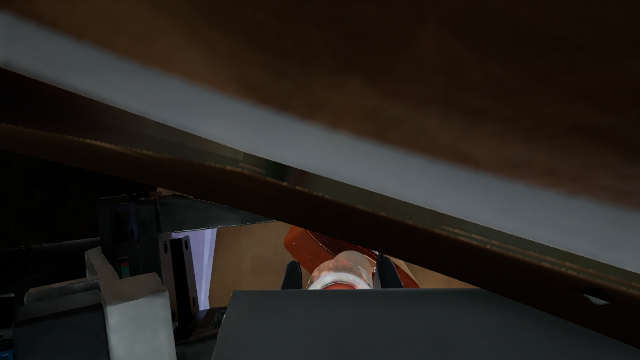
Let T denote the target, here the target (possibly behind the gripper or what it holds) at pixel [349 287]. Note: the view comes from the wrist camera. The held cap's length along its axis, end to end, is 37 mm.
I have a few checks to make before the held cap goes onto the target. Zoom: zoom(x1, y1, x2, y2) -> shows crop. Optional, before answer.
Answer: zoom(280, 230, 410, 360)
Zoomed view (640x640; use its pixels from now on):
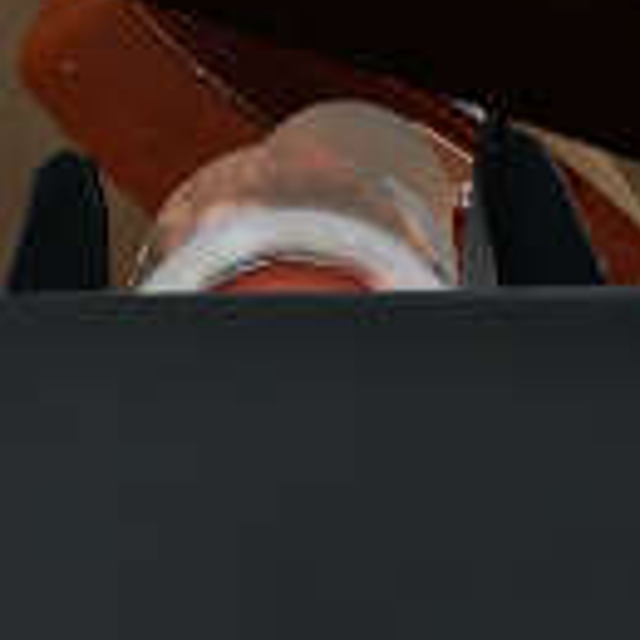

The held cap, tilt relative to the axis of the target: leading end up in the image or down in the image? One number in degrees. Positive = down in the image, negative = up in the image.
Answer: 4

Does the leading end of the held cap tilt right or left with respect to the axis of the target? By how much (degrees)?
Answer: left, 3°

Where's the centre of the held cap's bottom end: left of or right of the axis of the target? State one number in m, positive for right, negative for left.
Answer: -0.0041

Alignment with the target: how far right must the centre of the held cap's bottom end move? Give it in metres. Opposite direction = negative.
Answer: 0.0041

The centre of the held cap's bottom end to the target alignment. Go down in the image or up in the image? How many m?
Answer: up, 0.0002 m
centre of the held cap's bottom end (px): [286, 294]
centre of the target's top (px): [340, 284]
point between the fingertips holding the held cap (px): [286, 183]
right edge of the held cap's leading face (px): [436, 295]
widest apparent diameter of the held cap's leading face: 306 px
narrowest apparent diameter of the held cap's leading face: 297 px
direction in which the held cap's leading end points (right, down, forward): [0.03, 0.09, 1.00]

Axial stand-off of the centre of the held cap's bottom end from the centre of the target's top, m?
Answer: Can't tell exactly from nearly end-on: about 0.0000 to 0.0160 m. A side view would settle it.
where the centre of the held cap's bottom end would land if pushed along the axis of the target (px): [287, 285]
